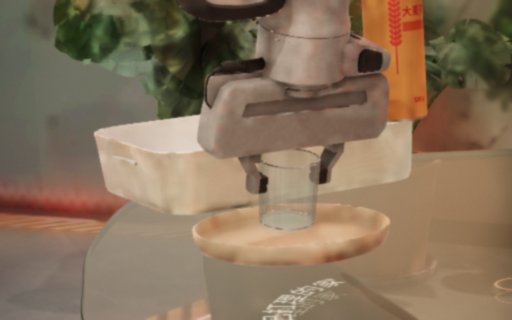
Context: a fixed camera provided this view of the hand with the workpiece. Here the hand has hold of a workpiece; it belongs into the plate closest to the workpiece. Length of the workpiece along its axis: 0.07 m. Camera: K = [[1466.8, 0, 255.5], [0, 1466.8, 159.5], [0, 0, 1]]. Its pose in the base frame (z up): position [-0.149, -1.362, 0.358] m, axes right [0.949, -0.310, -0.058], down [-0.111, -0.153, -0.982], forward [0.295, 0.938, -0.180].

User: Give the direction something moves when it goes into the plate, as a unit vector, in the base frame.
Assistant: [0.00, 0.00, -1.00]

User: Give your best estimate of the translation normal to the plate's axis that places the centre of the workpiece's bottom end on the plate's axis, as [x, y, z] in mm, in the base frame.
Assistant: [10.1, 19.1, 0.0]

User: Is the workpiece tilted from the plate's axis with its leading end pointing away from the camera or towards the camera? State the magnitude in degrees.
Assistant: away, 8°

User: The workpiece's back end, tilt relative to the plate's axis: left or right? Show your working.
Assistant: Leading end at (286, 224)
50 mm back along its center line: (288, 177)
If it were straight, that would be at (284, 175)
The difference has a component of 4.3 px right
At about 1.0 px/mm, that's 4.3 / 1.0 = 4.3 mm
Its back end leans asin(4.3 / 50) = 5° that way, so its leading end points left
=> right

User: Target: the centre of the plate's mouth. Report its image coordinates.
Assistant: (290, 224)

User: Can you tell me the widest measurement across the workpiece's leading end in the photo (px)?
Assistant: 55 px

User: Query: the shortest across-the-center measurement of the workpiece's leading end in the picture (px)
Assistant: 20 px

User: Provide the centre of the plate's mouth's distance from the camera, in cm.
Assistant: 149.7 cm

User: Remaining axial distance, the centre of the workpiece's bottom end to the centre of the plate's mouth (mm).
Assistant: 5.1 mm

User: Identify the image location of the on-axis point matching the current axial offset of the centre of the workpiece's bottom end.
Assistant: (290, 219)

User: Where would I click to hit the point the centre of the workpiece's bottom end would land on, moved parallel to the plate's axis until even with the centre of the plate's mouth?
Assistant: (287, 228)
